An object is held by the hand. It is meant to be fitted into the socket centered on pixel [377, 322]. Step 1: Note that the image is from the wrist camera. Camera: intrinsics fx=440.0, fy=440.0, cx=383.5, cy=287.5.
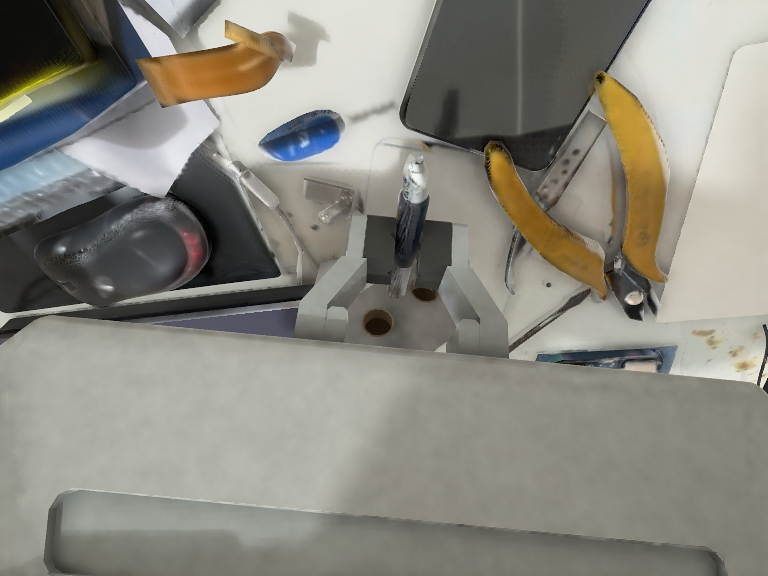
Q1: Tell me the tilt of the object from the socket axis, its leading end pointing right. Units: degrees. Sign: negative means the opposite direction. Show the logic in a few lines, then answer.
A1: Leading end at (396, 291)
50 mm back along its center line: (405, 227)
If it were straight, that would be at (401, 246)
The difference has a component of 4.3 px right
At about 3.15 px/mm, that's 4.3 / 3.15 = 1.4 mm
Its back end leans asin(1.4 / 50) = 2° that way, so its leading end points left
=> -2
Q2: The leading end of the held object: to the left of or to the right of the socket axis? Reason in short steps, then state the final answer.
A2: Leading end at (396, 291), socket at (377, 322)
Gap along the axis ≈ 14.0 mm
Pushed straight in, it lands at (395, 300)
Its miss has a component of 17.5 px right
Scale that way ≈ 2.22 px/mm
Offset = 17.5 / 2.22 = 7.9 mm
=> Right
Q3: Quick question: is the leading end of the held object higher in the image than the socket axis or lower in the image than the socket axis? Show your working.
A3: Leading end at (396, 291), socket at (377, 322)
Gap along the axis ≈ 14.0 mm
Pushed straight in, it lands at (395, 300)
Its miss has a component of 22.0 px toward the top of the picture
Scale that way ≈ 2.16 px/mm
Offset = 22.0 / 2.16 = 10.2 mm
=> Higher
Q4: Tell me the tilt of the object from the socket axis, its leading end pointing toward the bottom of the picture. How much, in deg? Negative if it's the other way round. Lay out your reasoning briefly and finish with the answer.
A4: Leading end at (396, 291)
50 mm back along its center line: (405, 227)
If it were straight, that would be at (401, 246)
The difference has a component of 19.6 px toward the top of the picture
At about 2.91 px/mm, that's 19.6 / 2.91 = 6.7 mm
Its back end leans asin(6.7 / 50) = 8° that way, so its leading end points toward the bottom of the picture
=> 8
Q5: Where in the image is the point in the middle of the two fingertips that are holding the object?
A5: (408, 224)
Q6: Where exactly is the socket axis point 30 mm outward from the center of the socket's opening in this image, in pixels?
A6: (377, 305)
